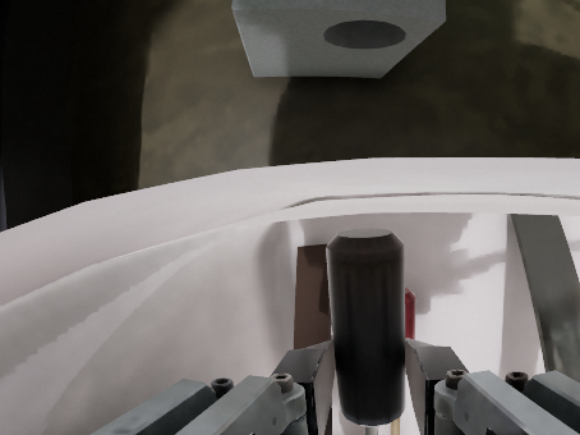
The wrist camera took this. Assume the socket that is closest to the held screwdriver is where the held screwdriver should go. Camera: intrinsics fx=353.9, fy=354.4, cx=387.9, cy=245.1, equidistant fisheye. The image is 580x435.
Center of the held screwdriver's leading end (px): (365, 232)
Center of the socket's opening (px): (364, 36)
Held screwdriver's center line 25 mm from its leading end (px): (366, 300)
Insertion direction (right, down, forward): [0.00, -0.98, -0.21]
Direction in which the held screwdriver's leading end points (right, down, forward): [-0.01, -0.98, -0.20]
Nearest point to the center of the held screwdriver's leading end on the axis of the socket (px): (364, 233)
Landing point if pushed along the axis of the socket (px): (365, 37)

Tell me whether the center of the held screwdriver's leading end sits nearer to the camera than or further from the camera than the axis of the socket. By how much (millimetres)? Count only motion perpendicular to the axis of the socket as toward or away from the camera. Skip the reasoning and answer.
2 mm further

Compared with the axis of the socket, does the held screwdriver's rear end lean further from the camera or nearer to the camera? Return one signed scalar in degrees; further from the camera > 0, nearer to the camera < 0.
-1

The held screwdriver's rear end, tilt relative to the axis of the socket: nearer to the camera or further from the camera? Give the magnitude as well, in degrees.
1° nearer
